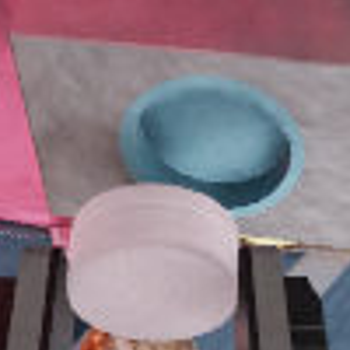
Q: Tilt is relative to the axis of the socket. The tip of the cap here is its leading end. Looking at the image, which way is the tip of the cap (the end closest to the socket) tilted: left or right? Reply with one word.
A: left
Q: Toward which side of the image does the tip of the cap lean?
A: Left
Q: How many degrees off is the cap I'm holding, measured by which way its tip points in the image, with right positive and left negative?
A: -8.2°
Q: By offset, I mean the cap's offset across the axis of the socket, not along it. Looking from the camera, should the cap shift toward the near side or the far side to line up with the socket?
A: Near side
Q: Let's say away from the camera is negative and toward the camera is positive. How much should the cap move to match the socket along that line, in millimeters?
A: +2.7 mm
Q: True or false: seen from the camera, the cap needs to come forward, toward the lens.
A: True
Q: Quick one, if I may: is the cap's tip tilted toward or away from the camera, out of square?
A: Toward
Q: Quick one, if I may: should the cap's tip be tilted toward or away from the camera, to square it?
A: Away
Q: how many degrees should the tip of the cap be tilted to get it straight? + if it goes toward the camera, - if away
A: -3.2°
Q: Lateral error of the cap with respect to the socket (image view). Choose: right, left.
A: Left
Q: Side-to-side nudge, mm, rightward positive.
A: 7.4 mm
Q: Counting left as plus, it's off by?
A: 7.4 mm
